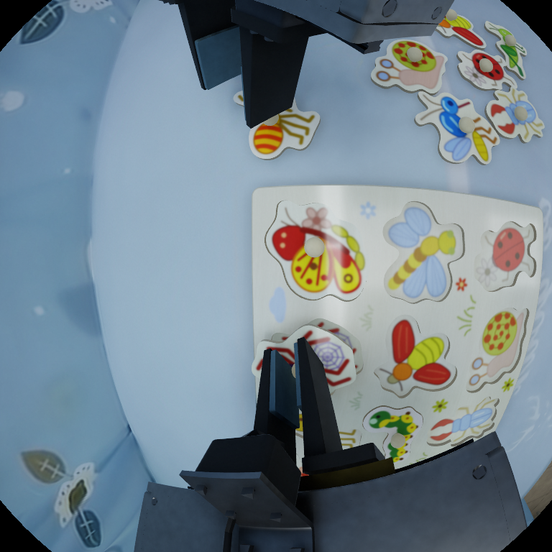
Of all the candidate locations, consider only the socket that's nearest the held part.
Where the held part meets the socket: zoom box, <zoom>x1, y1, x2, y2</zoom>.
<zoom>200, 230, 420, 450</zoom>
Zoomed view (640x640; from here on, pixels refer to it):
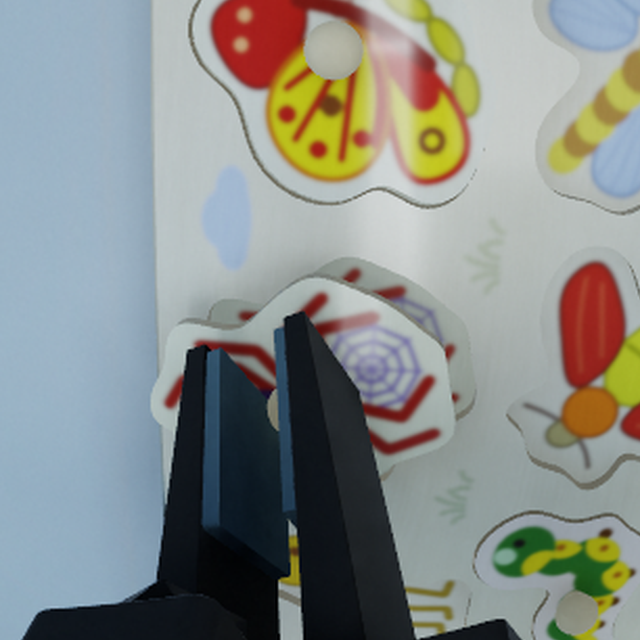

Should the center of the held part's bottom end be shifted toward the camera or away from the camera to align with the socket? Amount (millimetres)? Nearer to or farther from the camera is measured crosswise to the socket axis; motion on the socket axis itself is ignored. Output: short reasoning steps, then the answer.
Leading end at (300, 405), socket at (330, 382)
Gap along the axis ≈ 12.6 mm
Pushed straight in, it lands at (309, 380)
Its miss has a component of 3.9 px away from the camera
Scale that way ≈ 3.64 px/mm
Offset = 3.9 / 3.64 = 1.1 mm
Answer: 1.1 mm toward

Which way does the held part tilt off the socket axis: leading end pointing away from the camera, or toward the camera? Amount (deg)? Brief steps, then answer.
If it were straight, the held part would be seen about 31° from end-on
It's seen about 29° from end-on
Its back end leans 31 - 29 = 2° toward the camera, so its leading end points away from the camera
Answer: 2° away

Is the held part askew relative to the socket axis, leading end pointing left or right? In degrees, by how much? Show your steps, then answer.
Leading end at (300, 405)
10 mm back along its center line: (294, 427)
If it were straight, that would be at (293, 427)
The difference has a component of 0.8 px right
At about 4.72 px/mm, that's 0.8 / 4.72 = 0.2 mm
Its back end leans asin(0.2 / 10) = 1° that way, so its leading end points left
Answer: 1° left
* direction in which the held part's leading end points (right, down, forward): [0.24, -0.12, 0.96]
